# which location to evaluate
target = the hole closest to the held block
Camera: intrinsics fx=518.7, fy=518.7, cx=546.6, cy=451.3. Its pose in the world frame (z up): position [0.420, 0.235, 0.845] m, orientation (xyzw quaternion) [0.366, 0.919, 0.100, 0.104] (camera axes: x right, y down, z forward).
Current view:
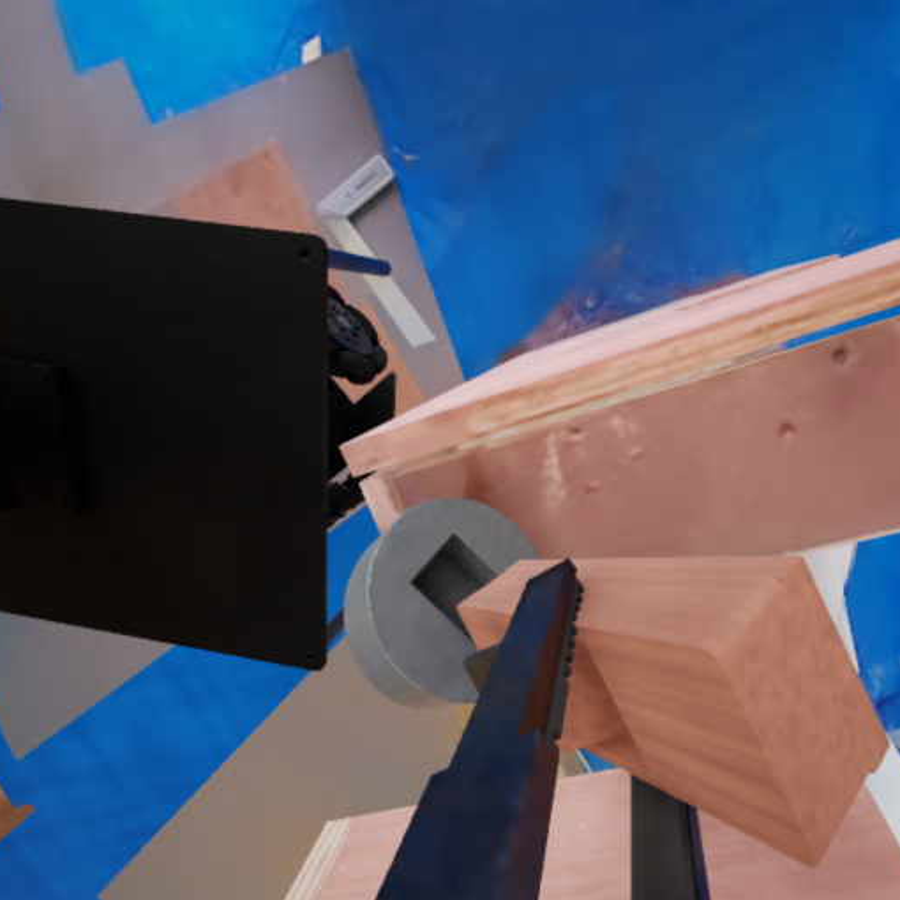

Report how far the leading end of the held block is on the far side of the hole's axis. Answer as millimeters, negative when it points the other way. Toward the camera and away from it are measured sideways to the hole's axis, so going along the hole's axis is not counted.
-10.8

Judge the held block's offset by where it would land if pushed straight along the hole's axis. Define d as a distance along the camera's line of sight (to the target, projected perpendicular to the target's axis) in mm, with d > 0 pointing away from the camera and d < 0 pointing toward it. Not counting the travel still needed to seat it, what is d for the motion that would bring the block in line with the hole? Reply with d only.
10.8

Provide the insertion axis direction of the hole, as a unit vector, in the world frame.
[0.88, 0.00, -0.48]

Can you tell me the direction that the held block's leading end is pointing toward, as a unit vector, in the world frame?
[0.70, -0.13, -0.70]

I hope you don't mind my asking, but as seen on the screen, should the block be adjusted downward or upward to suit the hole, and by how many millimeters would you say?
Upward, 20.6 mm

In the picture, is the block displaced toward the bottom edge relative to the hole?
Yes

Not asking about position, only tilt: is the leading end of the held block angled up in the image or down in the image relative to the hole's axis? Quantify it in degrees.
13.8° up

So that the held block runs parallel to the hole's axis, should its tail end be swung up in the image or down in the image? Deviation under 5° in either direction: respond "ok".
Up

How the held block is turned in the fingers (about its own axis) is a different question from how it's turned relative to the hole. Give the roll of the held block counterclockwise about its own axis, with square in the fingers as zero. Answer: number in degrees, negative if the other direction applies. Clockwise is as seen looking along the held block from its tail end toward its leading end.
-9.7

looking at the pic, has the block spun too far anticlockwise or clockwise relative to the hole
clockwise

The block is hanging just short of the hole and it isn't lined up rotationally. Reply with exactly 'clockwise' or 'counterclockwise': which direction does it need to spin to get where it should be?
counterclockwise

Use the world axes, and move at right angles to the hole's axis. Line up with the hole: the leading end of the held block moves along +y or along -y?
-y

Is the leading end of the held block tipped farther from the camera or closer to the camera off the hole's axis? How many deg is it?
11.1° farther

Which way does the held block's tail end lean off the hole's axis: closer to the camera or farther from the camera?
Closer
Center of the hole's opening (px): (469, 591)
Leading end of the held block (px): (515, 631)
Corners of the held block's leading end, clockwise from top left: (454, 604), (520, 558), (570, 657), (509, 710)
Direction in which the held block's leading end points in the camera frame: [-0.51, 0.18, 0.84]
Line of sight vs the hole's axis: 30.9°
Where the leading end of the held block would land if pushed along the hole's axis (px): (467, 650)
